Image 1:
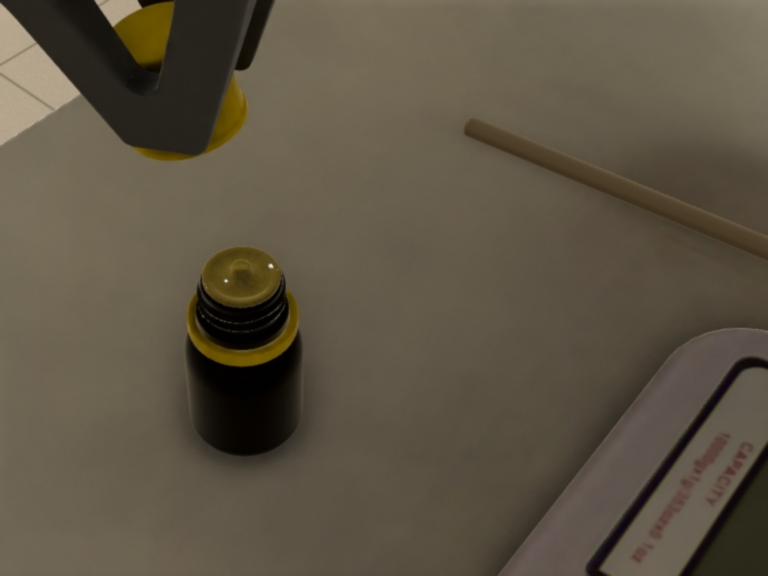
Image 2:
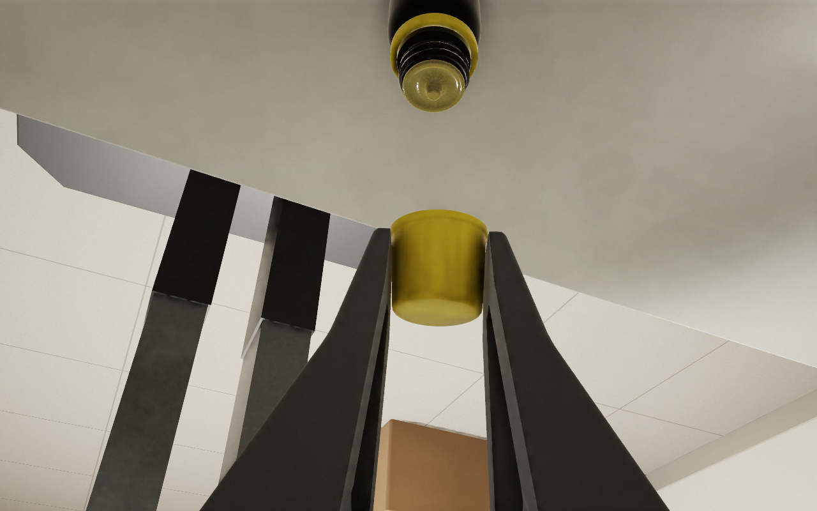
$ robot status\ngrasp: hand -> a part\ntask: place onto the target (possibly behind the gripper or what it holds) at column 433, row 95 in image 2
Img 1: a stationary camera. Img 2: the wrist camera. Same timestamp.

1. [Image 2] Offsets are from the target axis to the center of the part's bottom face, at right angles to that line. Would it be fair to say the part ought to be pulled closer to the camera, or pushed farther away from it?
pulled

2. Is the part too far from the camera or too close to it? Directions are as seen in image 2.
Too far from the camera, by 8 mm.

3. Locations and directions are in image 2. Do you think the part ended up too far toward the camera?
No

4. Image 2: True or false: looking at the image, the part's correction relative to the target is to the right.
False

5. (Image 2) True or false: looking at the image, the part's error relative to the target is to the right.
True

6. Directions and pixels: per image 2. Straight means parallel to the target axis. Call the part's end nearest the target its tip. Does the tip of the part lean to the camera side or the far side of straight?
It leans to the camera side, by 14°.
